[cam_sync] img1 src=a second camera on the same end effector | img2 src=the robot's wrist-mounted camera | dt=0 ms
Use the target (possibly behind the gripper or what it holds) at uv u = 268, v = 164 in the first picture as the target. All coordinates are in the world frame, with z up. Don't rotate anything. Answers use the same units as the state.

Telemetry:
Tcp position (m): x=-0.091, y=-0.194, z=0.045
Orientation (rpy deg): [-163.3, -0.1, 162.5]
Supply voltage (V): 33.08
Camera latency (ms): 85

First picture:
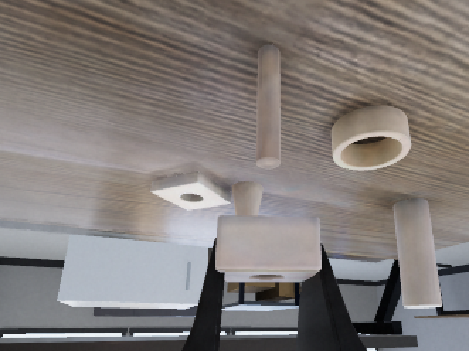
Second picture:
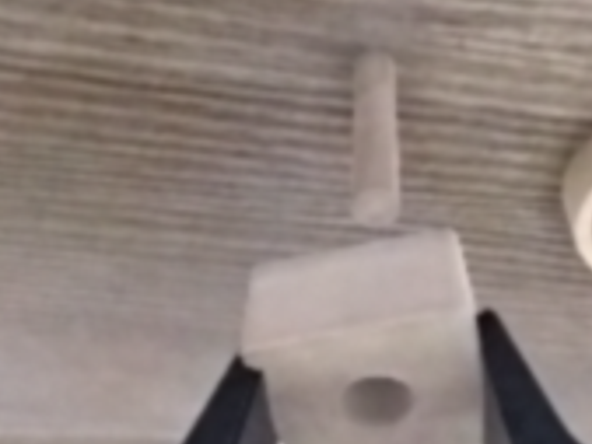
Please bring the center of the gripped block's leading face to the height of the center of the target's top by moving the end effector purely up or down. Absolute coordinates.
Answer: x=-0.091, y=-0.194, z=0.021

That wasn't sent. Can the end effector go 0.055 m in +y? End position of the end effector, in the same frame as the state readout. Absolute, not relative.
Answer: x=-0.091, y=-0.139, z=0.045

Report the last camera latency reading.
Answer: 85 ms
